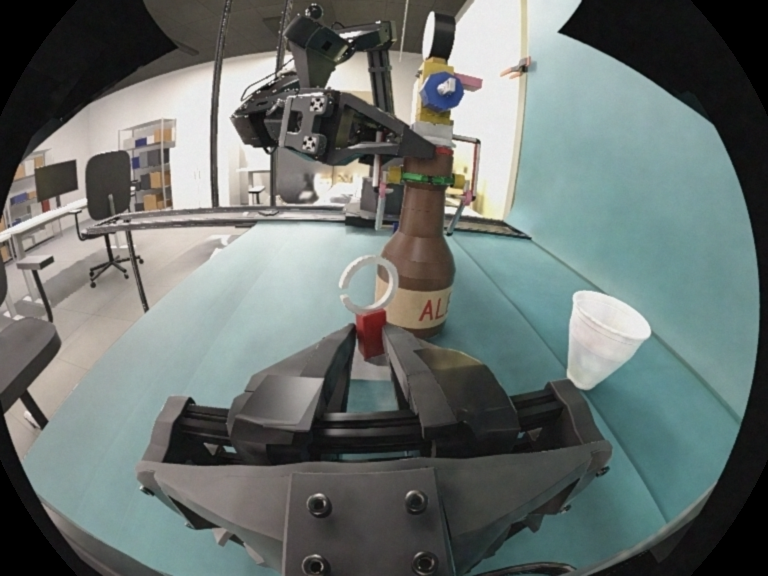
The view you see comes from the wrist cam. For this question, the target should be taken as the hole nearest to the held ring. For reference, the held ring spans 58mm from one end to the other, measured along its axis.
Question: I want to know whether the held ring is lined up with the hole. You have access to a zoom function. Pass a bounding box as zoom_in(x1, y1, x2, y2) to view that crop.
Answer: zoom_in(280, 240, 460, 420)
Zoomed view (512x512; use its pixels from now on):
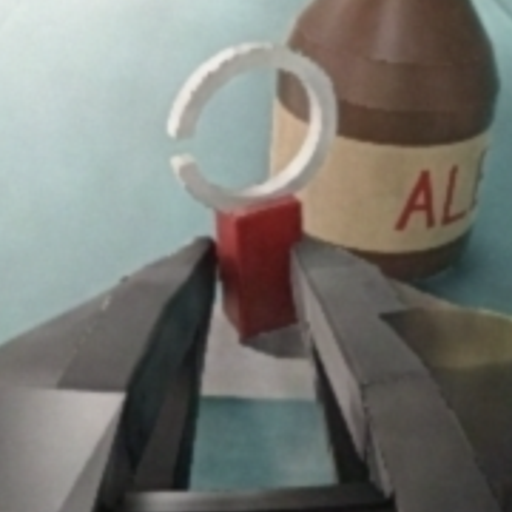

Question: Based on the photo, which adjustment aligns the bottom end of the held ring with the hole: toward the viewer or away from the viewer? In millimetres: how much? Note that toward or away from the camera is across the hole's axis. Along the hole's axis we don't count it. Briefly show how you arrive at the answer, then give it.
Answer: Lower end at [263, 318], hole at [307, 340]
Gap along the axis ≈ 7.7 mm
Pushed straight in, it lands at [261, 347]
Its miss has a component of 10.5 px toward the viewer
Scale that way ≈ 3.06 px/mm
Offset = 10.5 / 3.06 = 3.4 mm
Answer: Away, 3.4 mm

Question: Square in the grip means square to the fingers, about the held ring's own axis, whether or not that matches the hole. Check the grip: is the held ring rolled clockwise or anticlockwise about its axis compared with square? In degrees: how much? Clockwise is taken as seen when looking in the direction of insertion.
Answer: Anticlockwise, 24°

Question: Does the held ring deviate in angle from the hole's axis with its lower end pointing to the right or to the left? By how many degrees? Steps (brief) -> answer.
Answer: Lower end at [263, 318]
50 mm back along its center line: [253, 88]
If it were straight, that would be at [279, 88]
The difference has a component of 26.2 px to the left
At about 5.81 px/mm, that's 26.2 / 5.81 = 4.5 mm
Its back end leans asin(4.5 / 50) = 5° that way, so its lower end points to the right
Answer: Right, 5°

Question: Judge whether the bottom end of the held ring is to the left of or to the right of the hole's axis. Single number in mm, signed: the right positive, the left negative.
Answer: -9.4

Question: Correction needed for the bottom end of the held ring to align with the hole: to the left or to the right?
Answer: Right

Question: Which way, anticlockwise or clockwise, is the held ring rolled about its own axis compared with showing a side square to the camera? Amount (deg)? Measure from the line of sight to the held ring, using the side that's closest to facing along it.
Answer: Anticlockwise, 24°
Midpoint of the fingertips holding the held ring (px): [251, 249]
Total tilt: 5°
